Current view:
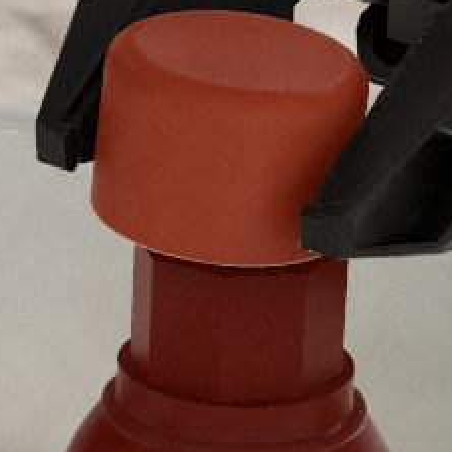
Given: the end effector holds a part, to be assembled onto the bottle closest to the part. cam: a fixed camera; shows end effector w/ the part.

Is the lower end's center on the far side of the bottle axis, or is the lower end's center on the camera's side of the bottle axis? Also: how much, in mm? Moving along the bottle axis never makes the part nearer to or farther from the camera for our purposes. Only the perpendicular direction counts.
0 mm
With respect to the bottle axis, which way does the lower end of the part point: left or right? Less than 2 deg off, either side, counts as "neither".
Left
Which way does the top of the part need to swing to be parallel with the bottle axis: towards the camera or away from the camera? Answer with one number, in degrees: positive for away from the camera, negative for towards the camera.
3
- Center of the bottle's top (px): (239, 241)
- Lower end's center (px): (219, 213)
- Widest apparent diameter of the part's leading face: 262 px
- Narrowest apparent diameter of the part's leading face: 101 px
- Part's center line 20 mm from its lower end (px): (239, 53)
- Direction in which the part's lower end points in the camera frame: [-0.10, 0.91, 0.41]
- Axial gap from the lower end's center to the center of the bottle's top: 3 mm
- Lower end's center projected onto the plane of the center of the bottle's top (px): (218, 241)
